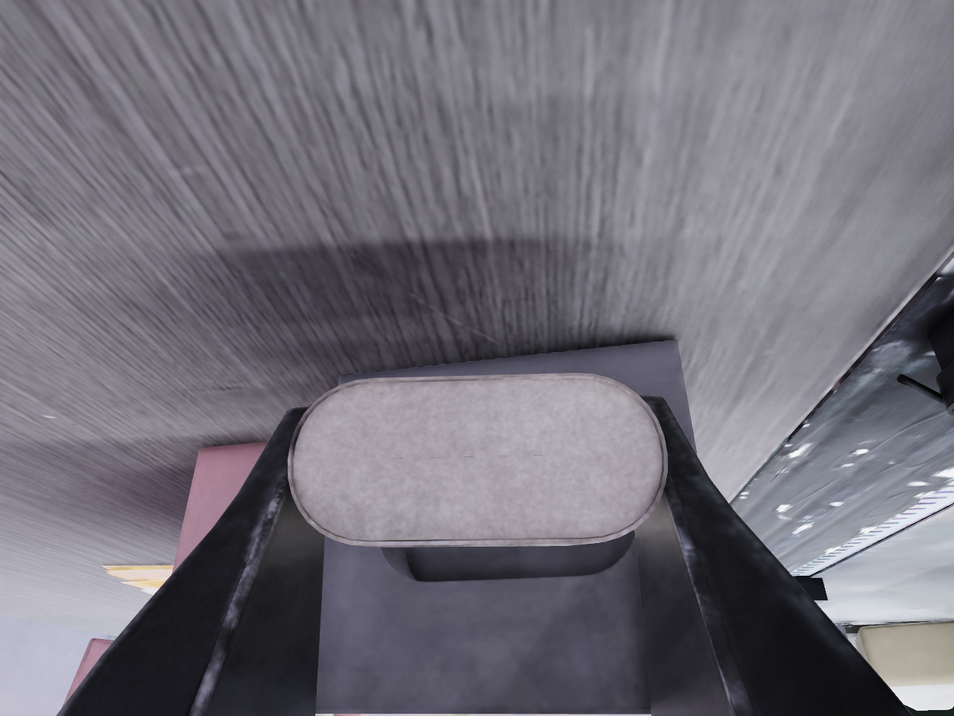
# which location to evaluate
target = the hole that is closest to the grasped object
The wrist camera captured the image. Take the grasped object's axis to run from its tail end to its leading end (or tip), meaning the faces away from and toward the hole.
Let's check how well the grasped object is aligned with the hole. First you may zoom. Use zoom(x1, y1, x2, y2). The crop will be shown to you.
zoom(280, 230, 710, 660)
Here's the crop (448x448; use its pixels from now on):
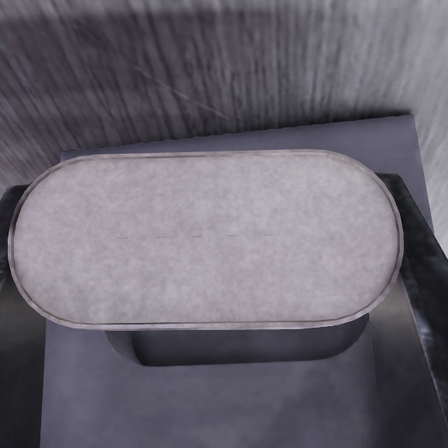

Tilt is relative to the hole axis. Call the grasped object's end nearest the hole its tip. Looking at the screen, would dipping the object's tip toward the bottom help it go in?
Yes

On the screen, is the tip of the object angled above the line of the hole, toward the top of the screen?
Yes

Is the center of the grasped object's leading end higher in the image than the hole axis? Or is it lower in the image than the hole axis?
Higher
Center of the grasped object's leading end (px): (212, 260)
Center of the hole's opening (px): (231, 298)
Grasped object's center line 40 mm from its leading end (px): (203, 238)
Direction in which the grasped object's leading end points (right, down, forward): [0.05, 0.29, 0.96]
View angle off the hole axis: 18°
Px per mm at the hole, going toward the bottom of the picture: 3.7
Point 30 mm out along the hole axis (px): (208, 264)
